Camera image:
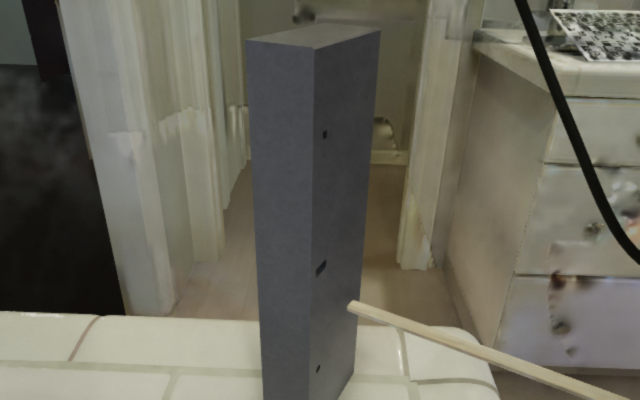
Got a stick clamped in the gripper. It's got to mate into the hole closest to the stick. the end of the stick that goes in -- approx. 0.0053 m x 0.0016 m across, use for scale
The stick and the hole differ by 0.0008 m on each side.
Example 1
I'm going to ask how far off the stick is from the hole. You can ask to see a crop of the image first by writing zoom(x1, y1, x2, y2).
zoom(300, 220, 450, 370)
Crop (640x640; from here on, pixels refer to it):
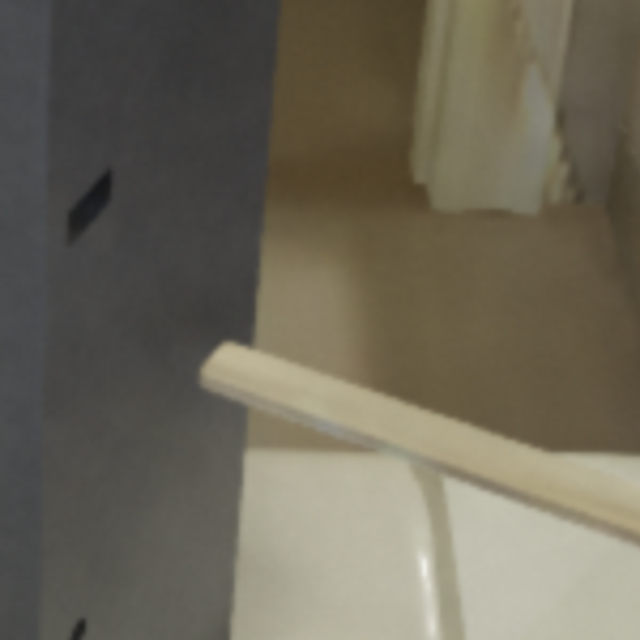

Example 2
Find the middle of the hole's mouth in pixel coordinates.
(89, 207)

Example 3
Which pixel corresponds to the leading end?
(211, 362)

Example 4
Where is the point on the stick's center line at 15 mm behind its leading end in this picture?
(405, 437)

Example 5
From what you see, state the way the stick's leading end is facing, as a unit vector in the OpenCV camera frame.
[-0.87, -0.25, 0.41]

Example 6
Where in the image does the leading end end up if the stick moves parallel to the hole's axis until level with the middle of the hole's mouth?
(79, 314)

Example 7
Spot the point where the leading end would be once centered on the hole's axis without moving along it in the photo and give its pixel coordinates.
(224, 254)

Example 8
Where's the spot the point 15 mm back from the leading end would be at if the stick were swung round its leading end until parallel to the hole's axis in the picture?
(406, 434)

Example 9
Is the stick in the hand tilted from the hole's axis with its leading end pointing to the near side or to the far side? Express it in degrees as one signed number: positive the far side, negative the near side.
0

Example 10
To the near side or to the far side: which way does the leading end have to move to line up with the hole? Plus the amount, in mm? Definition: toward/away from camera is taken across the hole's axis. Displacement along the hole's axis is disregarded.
5 mm to the near side

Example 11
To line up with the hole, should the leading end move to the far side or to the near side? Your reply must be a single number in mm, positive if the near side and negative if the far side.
5
